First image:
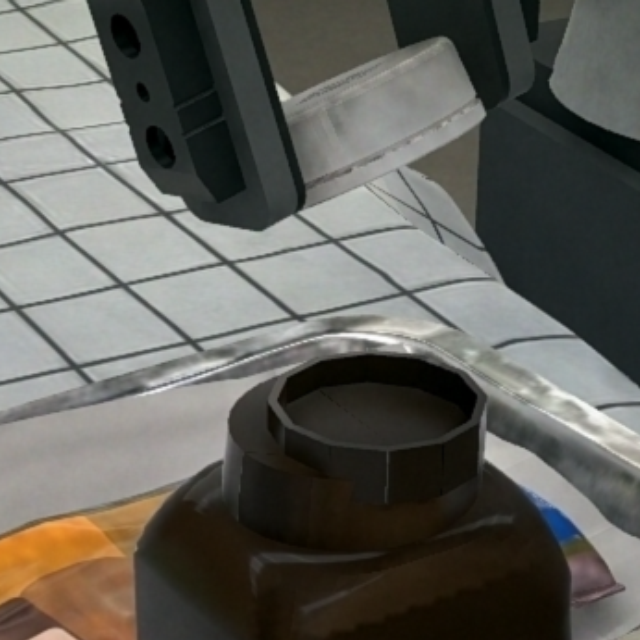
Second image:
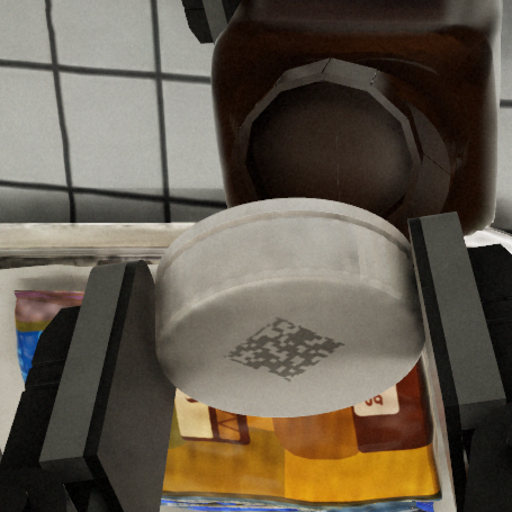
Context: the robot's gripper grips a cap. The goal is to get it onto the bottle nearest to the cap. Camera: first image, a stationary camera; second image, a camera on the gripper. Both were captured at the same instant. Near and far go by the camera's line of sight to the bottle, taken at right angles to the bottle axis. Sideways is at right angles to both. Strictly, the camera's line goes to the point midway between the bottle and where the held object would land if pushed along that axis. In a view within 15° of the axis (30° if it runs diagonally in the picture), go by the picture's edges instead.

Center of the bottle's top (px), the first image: [378, 398]
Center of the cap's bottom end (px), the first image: [364, 169]
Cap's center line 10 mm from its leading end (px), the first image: [335, 106]
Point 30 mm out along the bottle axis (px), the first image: [382, 214]
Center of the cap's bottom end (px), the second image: [287, 282]
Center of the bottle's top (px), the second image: [327, 162]
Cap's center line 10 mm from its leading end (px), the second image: [291, 339]
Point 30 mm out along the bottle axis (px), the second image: [294, 234]
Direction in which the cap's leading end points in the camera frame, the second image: [-0.08, -0.79, 0.61]
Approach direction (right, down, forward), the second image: [0.18, -0.44, 0.88]
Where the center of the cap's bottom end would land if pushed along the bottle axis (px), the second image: [327, 191]
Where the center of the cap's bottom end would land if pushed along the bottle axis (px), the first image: [359, 384]
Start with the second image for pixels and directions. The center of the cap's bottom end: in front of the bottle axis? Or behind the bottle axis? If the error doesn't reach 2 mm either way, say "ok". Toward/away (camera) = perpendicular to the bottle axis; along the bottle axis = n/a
Behind
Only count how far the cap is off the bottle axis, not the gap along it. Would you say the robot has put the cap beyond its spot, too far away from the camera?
Yes
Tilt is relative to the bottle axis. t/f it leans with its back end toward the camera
false
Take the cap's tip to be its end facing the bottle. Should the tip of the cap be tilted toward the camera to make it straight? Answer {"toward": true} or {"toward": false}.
{"toward": false}
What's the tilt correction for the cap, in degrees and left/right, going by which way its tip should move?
22.4° right
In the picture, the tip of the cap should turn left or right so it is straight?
right
